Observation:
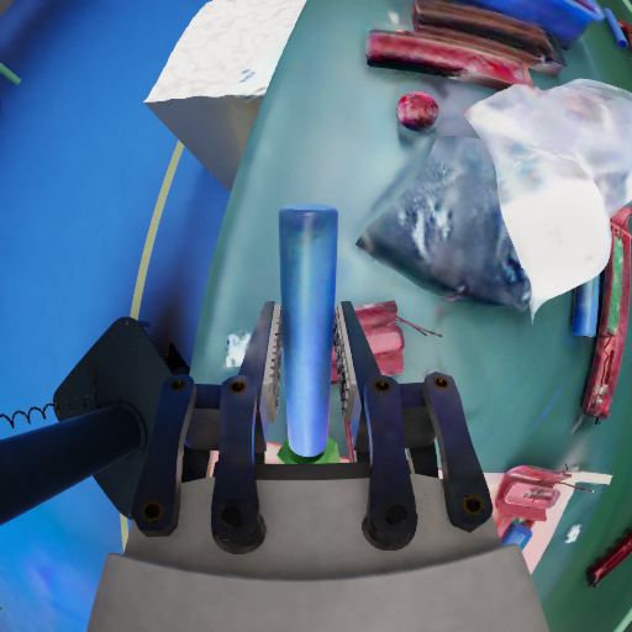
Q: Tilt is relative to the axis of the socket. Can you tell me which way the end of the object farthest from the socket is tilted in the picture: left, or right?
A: Right

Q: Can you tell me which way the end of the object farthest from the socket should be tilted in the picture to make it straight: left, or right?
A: Left

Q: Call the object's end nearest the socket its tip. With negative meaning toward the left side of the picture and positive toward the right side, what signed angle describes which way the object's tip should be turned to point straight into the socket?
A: +9°

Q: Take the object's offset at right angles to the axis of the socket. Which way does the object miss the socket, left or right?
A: right

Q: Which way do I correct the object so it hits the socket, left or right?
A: left

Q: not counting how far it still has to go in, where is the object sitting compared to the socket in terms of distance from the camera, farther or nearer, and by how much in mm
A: nearer, 2.8 mm

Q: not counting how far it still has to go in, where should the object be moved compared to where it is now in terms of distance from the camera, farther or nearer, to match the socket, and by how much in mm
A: farther, 2.8 mm
